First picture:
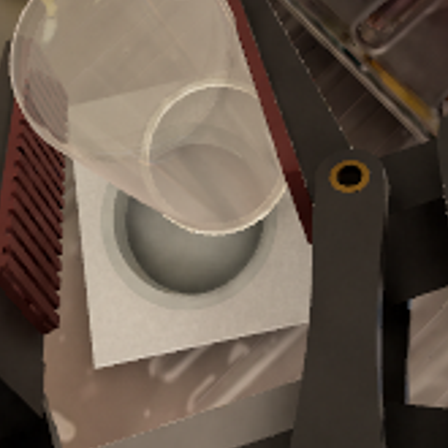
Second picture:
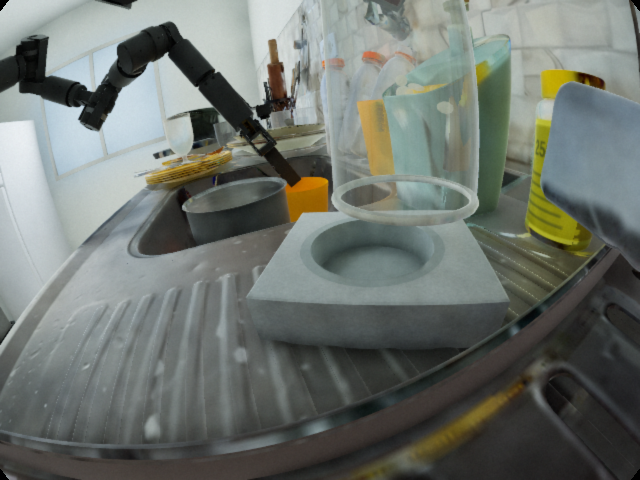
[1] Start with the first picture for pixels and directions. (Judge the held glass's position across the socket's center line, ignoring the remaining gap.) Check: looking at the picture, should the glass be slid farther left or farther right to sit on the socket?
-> Farther left

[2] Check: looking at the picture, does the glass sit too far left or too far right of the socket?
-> Too far right

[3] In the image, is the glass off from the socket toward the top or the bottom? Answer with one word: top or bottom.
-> top
